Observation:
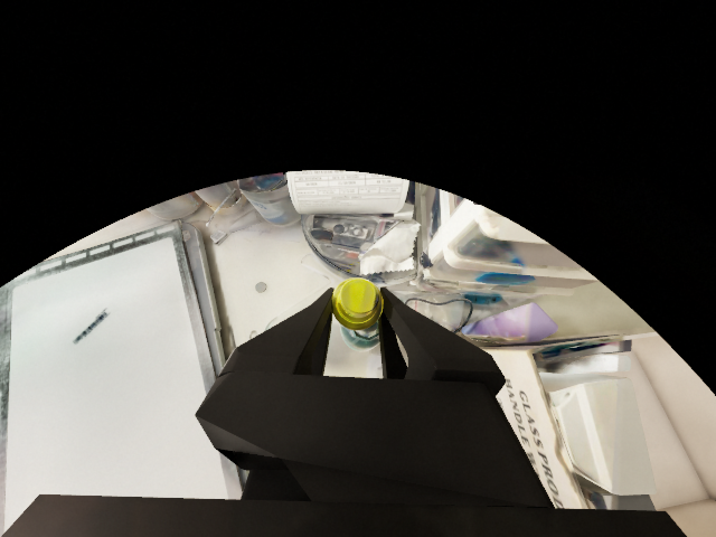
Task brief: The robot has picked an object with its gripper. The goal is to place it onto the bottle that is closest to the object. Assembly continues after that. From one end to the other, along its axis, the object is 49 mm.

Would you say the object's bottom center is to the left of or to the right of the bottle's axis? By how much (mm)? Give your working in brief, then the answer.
Bottom at (355, 307), bottle at (367, 321)
Gap along the axis ≈ 9.0 mm
Pushed straight on, it lands at (355, 309)
Its miss has a component of 12.3 px to the left
Scale that way ≈ 1.47 px/mm
Offset = 12.3 / 1.47 = 8.4 mm
Answer: 8.4 mm left

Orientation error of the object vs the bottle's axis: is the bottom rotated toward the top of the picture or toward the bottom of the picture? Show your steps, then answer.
Bottom at (355, 307)
30 mm back along its center line: (357, 301)
If it were straight, that would be at (358, 296)
The difference has a component of 5.0 px toward the bottom of the picture
At about 1.93 px/mm, that's 5.0 / 1.93 = 2.6 mm
Its upper end leans asin(2.6 / 30) = 5° that way, so its bottom points toward the top of the picture
Answer: up

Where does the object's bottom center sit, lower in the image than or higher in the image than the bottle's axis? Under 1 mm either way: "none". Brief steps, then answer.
Bottom at (355, 307), bottle at (367, 321)
Gap along the axis ≈ 9.0 mm
Pushed straight on, it lands at (355, 309)
Its miss has a component of 12.1 px toward the top of the picture
Scale that way ≈ 1.5 px/mm
Offset = 12.1 / 1.5 = 8.1 mm
Answer: higher

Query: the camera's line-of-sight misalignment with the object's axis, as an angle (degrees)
6

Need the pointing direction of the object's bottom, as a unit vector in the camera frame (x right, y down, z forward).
[-0.04, 0.27, 0.96]

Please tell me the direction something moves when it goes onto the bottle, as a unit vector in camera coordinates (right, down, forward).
[-0.06, 0.35, 0.93]
